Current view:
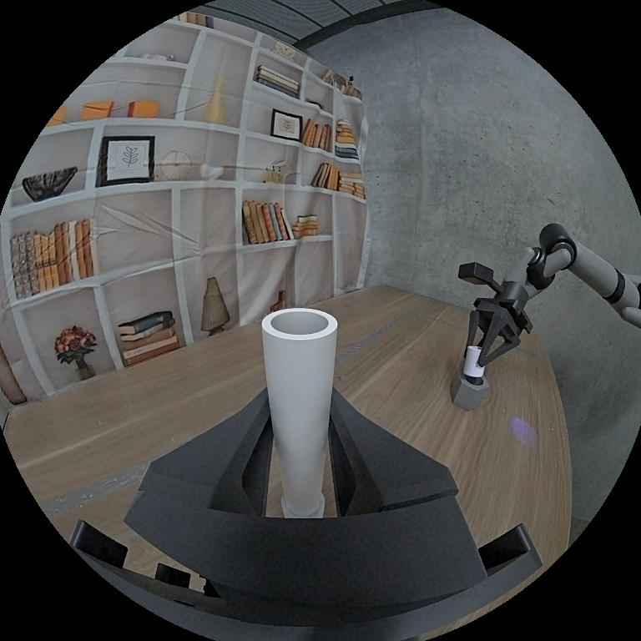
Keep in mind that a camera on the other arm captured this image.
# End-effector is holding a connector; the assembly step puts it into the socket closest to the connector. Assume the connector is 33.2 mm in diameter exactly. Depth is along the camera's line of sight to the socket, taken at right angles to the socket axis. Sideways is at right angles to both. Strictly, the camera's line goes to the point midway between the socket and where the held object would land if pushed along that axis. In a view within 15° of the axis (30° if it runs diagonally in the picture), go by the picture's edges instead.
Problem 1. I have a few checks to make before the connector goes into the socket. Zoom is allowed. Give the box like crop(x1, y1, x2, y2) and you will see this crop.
crop(420, 330, 520, 430)
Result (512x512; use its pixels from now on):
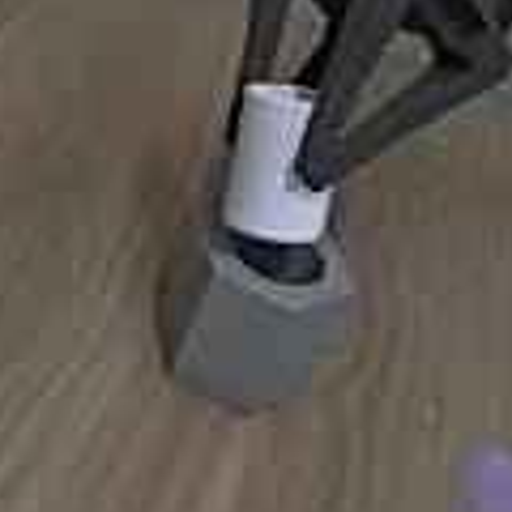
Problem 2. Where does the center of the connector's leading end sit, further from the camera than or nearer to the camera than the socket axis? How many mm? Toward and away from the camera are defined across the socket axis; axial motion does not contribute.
Unclear from this view: somewhere between 15.0 mm nearer and 3.0 mm nearer. I'd look again from closer, or from another side.
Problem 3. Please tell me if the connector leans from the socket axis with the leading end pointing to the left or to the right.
right
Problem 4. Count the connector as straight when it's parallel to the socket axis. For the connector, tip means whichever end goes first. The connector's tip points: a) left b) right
b
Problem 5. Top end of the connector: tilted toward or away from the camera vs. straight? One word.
away
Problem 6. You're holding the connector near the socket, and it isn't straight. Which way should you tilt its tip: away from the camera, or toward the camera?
away
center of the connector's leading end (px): [271, 228]
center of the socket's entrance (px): [277, 252]
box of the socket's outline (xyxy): [228, 221, 325, 286]
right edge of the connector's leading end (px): [320, 237]
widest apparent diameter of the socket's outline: 103 px
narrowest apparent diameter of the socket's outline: 55 px
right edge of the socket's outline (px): [324, 273]
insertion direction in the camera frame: [-0.04, 0.92, 0.40]
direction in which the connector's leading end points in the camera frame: [-0.07, 0.99, 0.10]
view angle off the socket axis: 61°
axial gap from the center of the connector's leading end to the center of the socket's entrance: 10.9 mm
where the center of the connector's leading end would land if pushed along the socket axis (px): [259, 256]
